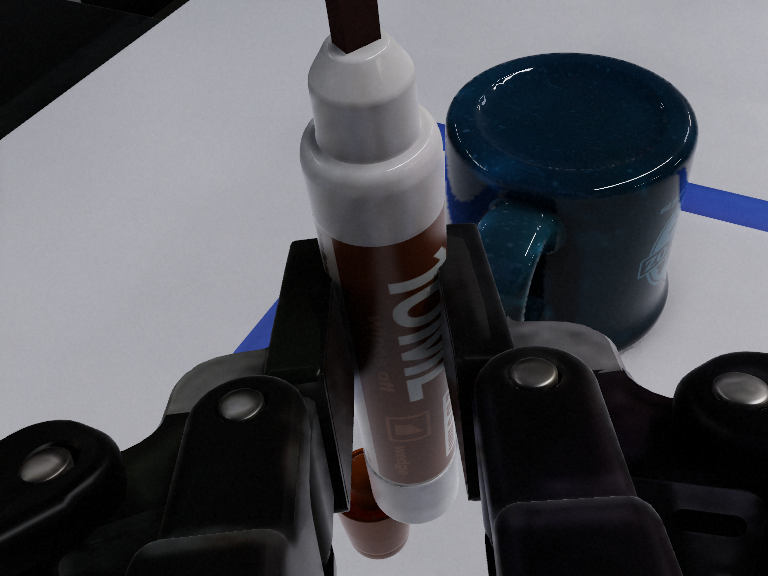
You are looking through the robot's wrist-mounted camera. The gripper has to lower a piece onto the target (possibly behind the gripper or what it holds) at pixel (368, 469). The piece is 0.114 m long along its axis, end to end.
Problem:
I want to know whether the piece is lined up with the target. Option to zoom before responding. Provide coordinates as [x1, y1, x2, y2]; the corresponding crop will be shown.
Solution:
[280, 316, 540, 576]
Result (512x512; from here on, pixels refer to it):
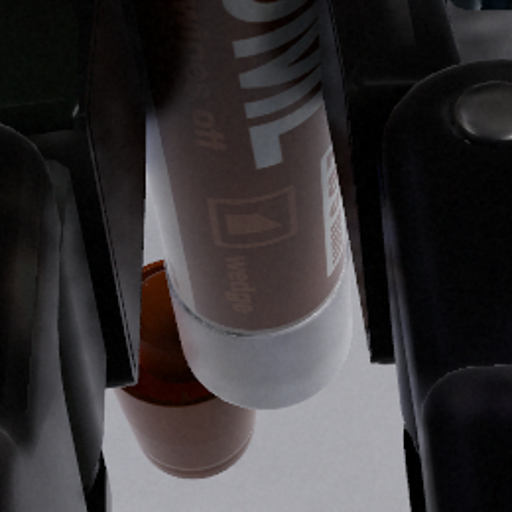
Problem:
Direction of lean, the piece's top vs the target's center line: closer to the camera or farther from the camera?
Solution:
closer
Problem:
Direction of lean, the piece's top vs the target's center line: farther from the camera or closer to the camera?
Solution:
closer
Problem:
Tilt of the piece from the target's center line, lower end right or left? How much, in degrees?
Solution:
right, 1°
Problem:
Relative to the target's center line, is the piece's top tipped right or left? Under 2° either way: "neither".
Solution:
neither
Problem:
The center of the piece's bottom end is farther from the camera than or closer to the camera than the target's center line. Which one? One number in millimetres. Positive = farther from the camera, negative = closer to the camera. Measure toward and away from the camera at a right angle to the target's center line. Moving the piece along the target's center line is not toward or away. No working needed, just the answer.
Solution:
-7.1
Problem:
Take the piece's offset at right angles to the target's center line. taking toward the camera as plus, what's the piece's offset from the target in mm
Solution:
+7.1 mm
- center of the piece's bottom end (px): [266, 329]
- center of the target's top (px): [174, 302]
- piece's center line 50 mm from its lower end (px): [229, 47]
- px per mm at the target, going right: 9.1
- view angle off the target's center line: 32°
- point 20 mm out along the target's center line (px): [156, 197]
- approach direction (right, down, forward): [0.08, 0.69, 0.72]
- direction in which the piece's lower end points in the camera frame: [0.09, 0.64, 0.76]
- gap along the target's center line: 3.8 mm
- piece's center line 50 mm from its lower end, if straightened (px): [236, 15]
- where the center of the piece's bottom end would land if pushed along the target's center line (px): [268, 348]
